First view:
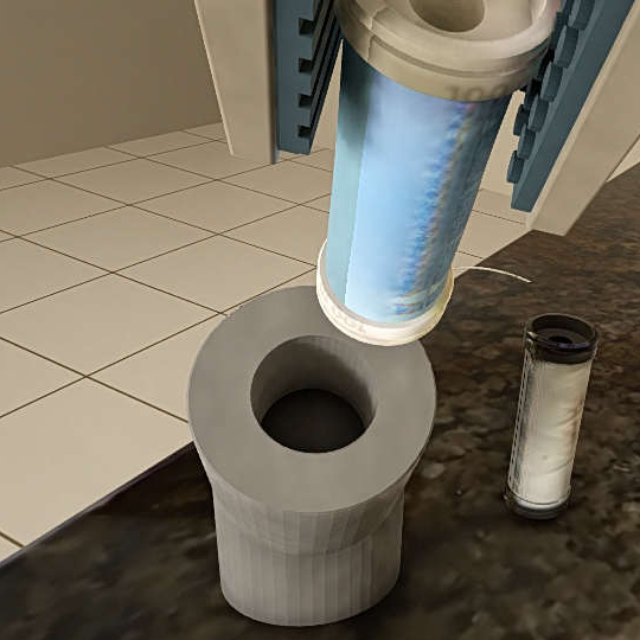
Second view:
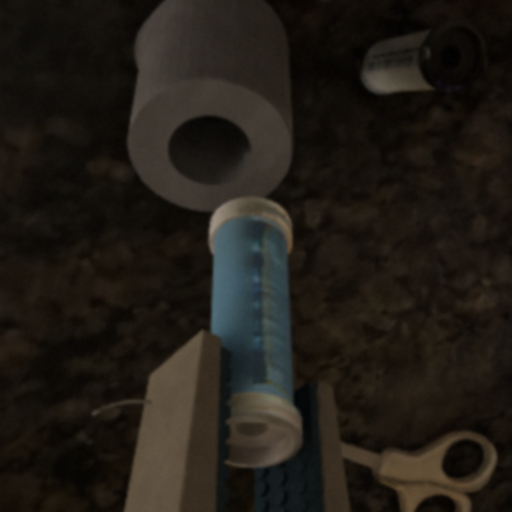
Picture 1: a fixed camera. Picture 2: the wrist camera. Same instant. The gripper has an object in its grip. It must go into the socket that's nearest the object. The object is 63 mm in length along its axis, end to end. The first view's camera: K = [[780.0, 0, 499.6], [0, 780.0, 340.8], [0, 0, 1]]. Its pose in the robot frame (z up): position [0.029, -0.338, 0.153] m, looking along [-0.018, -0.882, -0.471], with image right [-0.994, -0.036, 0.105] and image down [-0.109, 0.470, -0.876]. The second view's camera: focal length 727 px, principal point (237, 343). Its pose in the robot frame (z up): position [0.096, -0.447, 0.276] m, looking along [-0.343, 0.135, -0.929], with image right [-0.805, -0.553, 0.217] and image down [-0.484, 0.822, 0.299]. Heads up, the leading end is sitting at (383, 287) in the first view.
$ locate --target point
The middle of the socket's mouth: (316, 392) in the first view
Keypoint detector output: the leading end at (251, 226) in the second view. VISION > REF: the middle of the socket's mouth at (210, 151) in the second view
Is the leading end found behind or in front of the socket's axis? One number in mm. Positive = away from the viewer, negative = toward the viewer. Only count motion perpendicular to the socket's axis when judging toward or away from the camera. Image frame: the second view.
-2.2
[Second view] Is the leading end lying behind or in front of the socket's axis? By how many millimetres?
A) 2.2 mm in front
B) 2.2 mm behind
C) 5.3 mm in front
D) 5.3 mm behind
A
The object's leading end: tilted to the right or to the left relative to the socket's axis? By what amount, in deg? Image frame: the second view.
0 deg
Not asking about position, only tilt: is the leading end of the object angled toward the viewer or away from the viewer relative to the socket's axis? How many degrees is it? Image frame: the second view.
0 deg
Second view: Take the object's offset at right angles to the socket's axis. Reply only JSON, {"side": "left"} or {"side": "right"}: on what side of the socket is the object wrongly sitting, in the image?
{"side": "right"}
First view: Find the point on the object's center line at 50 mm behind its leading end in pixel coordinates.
(434, 54)
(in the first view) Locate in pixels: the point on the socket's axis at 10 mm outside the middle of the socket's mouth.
(317, 372)
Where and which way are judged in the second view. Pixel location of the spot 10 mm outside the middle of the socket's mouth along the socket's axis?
(209, 176)
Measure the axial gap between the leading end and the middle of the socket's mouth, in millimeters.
30.8 mm
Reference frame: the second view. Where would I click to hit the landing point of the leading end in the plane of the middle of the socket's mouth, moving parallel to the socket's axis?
(251, 146)
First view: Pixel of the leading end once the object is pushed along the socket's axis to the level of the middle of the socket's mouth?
(367, 361)
